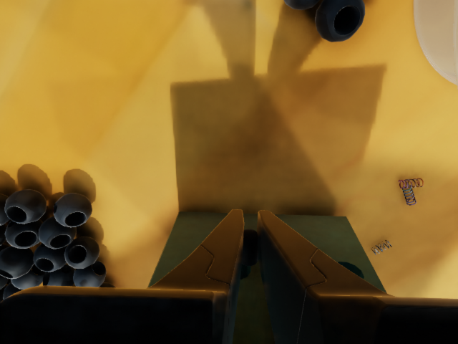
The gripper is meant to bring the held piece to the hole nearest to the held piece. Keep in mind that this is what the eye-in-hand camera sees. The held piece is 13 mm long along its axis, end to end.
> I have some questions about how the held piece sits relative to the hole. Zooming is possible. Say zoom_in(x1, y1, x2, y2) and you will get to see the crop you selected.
zoom_in(200, 220, 310, 330)
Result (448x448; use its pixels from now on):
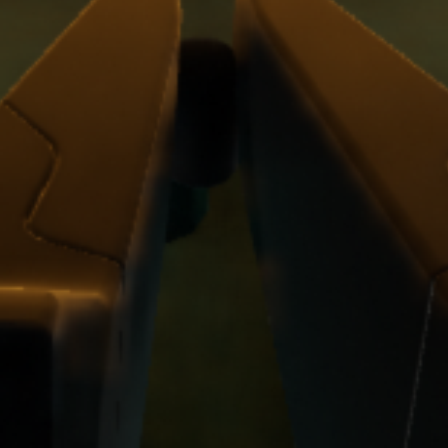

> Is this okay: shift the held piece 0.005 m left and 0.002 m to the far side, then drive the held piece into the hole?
No. Swing the held piece's tail end 6 deg to the near side, pivoting on its leading end. Then make that move, and push it straight in.

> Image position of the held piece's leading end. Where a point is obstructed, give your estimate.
(199, 164)

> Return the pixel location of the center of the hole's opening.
(148, 196)

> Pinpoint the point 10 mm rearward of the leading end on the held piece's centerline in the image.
(201, 80)

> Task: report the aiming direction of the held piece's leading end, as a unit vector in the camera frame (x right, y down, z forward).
[0.00, 0.94, 0.35]

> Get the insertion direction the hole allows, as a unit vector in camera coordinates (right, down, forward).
[0.02, 0.90, 0.44]

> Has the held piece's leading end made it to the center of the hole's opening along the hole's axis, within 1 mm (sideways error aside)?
No

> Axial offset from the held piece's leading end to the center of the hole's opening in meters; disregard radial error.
0.007 m

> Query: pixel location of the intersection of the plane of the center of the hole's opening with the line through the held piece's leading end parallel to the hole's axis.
(198, 215)
